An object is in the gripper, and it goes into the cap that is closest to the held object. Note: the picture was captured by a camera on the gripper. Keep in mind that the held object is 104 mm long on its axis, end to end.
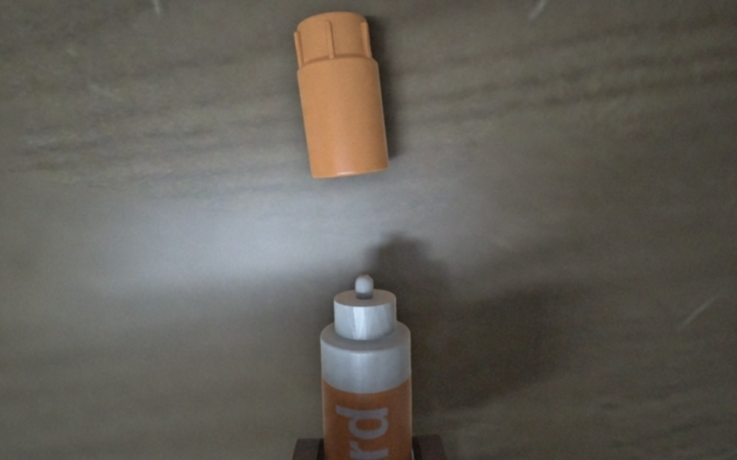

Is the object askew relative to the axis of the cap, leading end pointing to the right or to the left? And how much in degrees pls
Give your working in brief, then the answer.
Leading end at [364, 274]
30 mm back along its center line: [367, 414]
If it were straight, that would be at [380, 401]
The difference has a component of 13.9 px to the left
At about 4.63 px/mm, that's 13.9 / 4.63 = 3.0 mm
Its rear end leans asin(3.0 / 30) = 6° that way, so its leading end points to the right
So: 6° right

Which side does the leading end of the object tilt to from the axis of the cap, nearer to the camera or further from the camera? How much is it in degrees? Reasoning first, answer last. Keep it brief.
Leading end at [364, 274]
30 mm back along its center line: [367, 414]
If it were straight, that would be at [380, 401]
The difference has a component of 13.3 px nearer to the camera
At about 3.37 px/mm, that's 13.3 / 3.37 = 3.9 mm
Its rear end leans asin(3.9 / 30) = 7° that way, so its leading end points further from the camera
So: 7° further
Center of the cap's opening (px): [350, 172]
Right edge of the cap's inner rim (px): [383, 168]
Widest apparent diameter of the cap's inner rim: 66 px
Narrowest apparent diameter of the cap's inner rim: 4 px
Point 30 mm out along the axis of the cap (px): [367, 302]
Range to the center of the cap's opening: 7.5 cm
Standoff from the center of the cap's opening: 20.0 mm
